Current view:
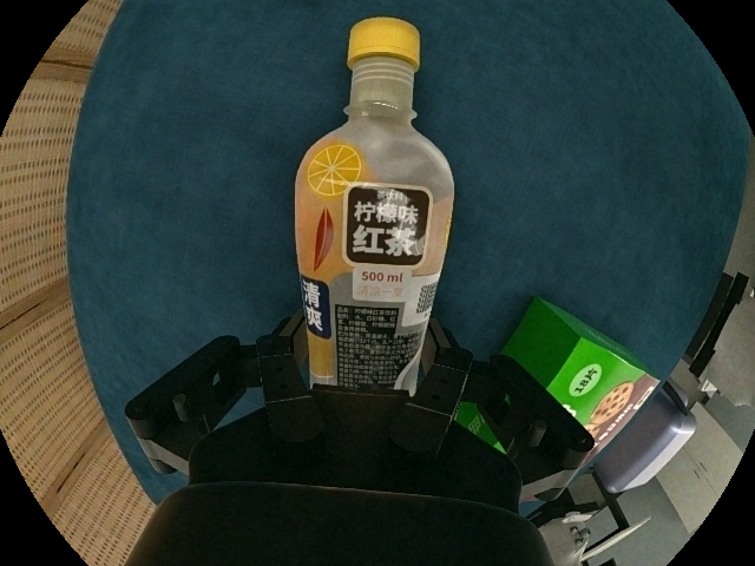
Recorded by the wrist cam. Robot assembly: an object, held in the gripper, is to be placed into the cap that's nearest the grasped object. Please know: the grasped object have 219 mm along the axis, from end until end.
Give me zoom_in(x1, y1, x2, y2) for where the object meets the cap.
zoom_in(230, 20, 500, 290)
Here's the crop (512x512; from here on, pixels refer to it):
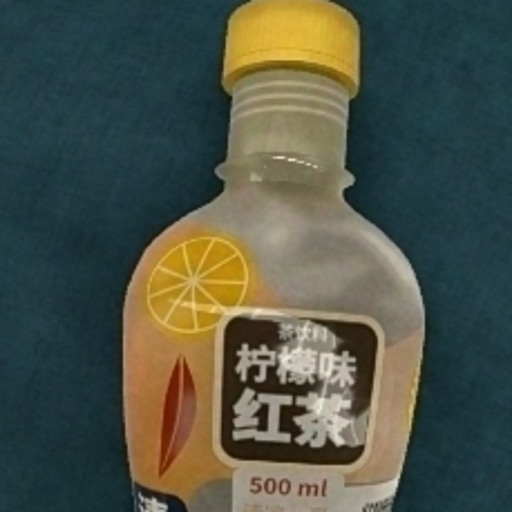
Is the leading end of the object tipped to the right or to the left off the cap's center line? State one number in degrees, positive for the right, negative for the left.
+1
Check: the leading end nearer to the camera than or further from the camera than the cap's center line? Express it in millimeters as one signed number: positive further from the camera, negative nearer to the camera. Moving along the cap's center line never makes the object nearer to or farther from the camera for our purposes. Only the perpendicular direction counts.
-1.7
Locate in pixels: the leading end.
(291, 93)
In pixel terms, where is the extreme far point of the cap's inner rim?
(289, 107)
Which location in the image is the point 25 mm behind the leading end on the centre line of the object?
(283, 193)
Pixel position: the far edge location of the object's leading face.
(289, 113)
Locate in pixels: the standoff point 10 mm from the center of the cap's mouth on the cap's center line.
(288, 125)
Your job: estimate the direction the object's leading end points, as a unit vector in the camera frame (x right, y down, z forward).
[0.07, -0.94, -0.34]
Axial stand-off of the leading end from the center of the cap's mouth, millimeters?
2.4 mm
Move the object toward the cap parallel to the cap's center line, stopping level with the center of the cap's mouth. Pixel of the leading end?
(291, 85)
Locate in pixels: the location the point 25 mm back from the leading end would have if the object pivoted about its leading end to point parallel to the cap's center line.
(285, 193)
